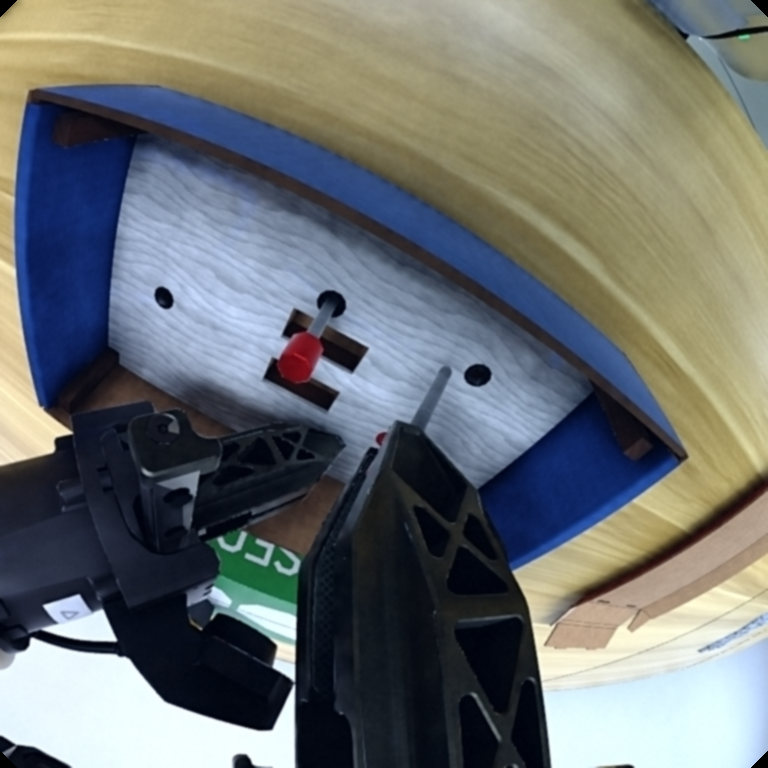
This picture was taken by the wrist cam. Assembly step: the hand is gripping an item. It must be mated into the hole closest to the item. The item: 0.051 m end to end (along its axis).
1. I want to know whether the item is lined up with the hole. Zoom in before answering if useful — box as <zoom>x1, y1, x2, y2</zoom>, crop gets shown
<zoom>360, 300, 540, 480</zoom>
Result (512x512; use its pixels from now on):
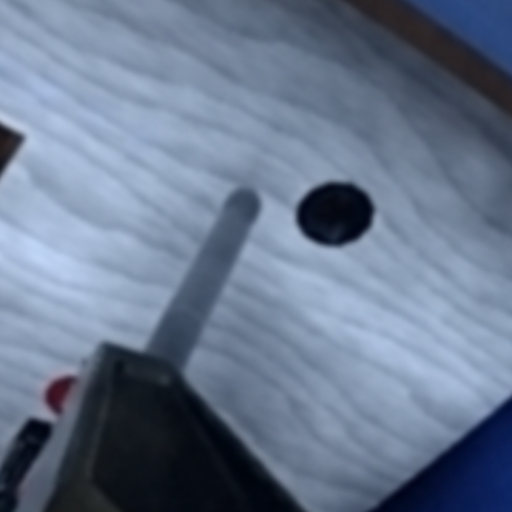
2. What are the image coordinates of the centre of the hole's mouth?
(335, 214)
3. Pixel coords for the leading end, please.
(249, 192)
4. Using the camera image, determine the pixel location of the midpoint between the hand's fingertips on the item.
(83, 397)
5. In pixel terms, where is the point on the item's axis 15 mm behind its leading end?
(213, 262)
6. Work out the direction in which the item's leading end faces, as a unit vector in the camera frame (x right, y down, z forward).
[0.37, -0.49, 0.79]
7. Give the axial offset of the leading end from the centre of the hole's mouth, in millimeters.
14 mm
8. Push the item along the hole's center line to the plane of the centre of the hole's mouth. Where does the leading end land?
(246, 124)
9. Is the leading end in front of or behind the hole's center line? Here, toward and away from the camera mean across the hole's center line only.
In front
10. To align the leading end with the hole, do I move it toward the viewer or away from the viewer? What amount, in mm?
Away, 14 mm
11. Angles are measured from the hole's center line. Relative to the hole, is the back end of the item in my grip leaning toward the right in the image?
No
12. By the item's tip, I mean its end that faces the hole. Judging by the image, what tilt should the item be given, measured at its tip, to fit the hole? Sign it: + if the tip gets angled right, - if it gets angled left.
-14°
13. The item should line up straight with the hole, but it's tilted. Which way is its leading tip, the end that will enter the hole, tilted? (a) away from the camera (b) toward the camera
a
